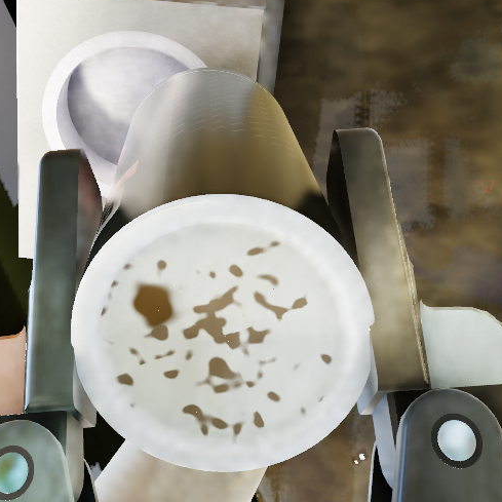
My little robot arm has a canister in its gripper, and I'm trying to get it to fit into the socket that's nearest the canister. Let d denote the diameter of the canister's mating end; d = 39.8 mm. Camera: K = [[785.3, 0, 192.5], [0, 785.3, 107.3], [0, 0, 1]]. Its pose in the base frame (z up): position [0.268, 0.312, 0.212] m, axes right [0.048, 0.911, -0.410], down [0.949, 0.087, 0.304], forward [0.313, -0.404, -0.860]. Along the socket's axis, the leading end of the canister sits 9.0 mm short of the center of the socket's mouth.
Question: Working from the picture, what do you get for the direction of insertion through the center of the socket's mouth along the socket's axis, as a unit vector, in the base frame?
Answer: [-0.05, -0.34, -0.94]
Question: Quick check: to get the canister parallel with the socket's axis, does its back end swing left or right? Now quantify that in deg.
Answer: Left, 1°
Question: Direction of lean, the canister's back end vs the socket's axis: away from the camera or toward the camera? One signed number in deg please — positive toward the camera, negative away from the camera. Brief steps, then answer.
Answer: If it were straight, the canister would be seen about 24° from end-on
It's seen about 16° from end-on
Its back end leans 24 - 16 = 8° toward the camera, so its leading end points away from the camera
So: 8
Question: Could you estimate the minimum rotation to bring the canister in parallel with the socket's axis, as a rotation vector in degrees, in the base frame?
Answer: [4, 7, -3]
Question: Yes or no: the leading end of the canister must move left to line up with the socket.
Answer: Yes
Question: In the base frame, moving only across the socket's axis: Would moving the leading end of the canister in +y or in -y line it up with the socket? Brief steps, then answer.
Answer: Move right ≈ -19.6 mm, along [0.29, 0.90, -0.34]
Move away from the camera ≈ 2.2 mm, along [0.96, -0.28, 0.06]
y: -19.6 × 0.9 + 2.2 × -0.28 = -18.3 mm
So: -y
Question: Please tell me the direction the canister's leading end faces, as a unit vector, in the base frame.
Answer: [0.09, -0.40, -0.91]
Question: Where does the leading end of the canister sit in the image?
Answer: [209, 146]
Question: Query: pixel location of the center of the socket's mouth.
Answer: [134, 121]
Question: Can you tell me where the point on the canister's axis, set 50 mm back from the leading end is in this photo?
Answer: [211, 222]
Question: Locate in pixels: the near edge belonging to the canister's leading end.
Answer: [230, 68]
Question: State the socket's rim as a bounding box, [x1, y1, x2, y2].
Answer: [56, 45, 213, 191]
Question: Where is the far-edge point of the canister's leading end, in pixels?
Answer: [189, 221]
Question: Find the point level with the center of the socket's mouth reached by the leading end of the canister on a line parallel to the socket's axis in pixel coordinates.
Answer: [211, 132]
